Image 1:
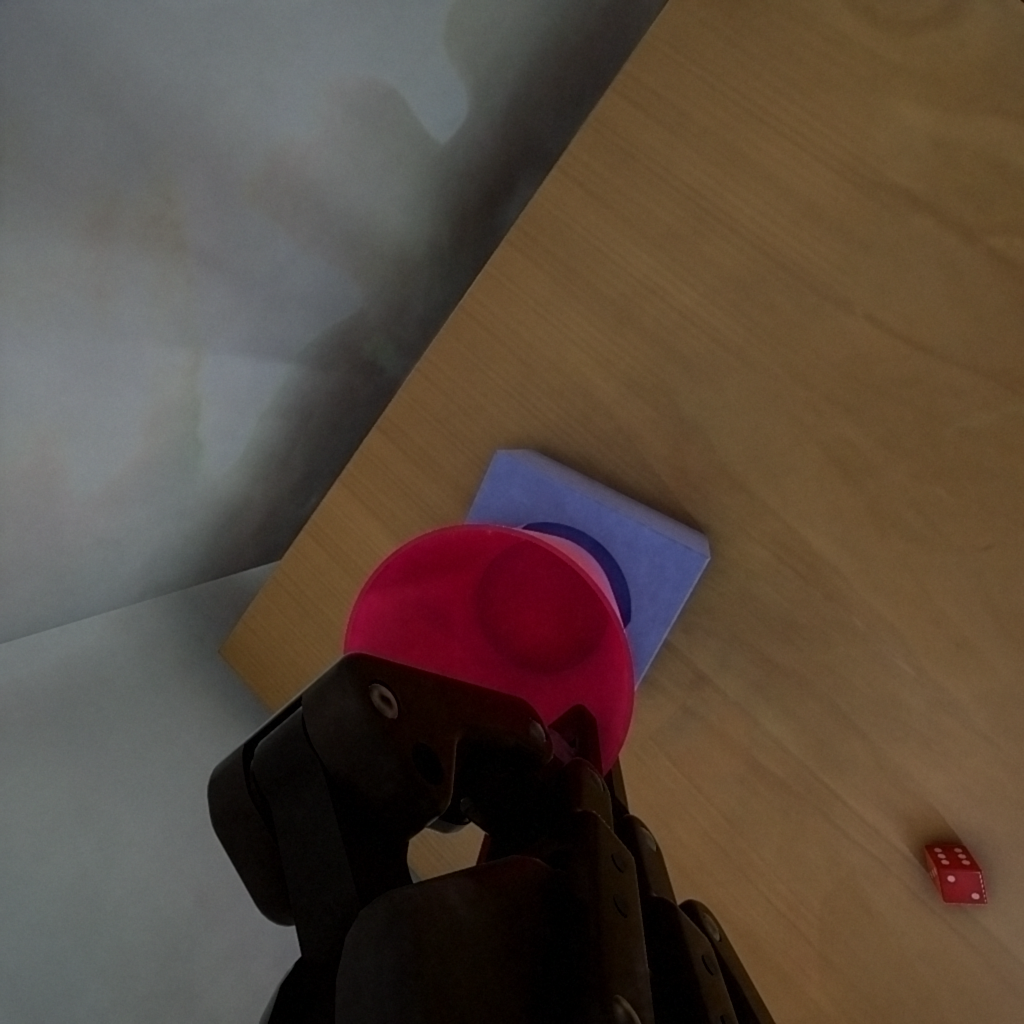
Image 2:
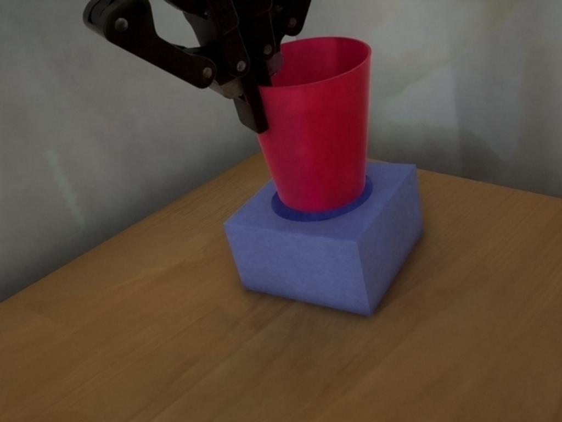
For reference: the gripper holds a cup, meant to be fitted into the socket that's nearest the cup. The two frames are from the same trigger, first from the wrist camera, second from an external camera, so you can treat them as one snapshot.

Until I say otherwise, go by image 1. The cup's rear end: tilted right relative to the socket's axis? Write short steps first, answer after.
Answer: Leading end at [542, 604]
50 mm back along its center line: [511, 638]
If it were straight, that would be at [501, 646]
The difference has a component of 9.3 px right
At about 3.03 px/mm, that's 9.3 / 3.03 = 3.1 mm
Its rear end leans asin(3.1 / 50) = 4° that way, so its leading end points left
=> Yes
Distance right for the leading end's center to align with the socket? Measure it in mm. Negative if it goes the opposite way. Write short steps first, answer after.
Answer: Leading end at [542, 604], socket at [547, 604]
Gap along the axis ≈ 4.0 mm
Pushed straight in, it lands at [545, 601]
Its miss has a component of 2.3 px left
Scale that way ≈ 2.39 px/mm
Offset = 2.3 / 2.39 = 1.0 mm
=> 1.0
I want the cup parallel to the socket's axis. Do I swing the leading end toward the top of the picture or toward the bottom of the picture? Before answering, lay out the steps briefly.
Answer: Leading end at [542, 604]
50 mm back along its center line: [511, 638]
If it were straight, that would be at [501, 646]
The difference has a component of 9.0 px toward the top of the picture
At about 3.07 px/mm, that's 9.0 / 3.07 = 2.9 mm
Its rear end leans asin(2.9 / 50) = 3° that way, so its leading end points toward the bottom of the picture
=> Up
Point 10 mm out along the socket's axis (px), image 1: [540, 610]
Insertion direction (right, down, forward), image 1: [0.31, -0.11, 0.94]
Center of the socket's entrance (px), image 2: [321, 193]
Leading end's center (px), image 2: [321, 187]
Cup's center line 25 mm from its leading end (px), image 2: [316, 153]
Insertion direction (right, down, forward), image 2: [0.22, 0.84, 0.49]
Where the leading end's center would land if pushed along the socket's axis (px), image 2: [322, 192]
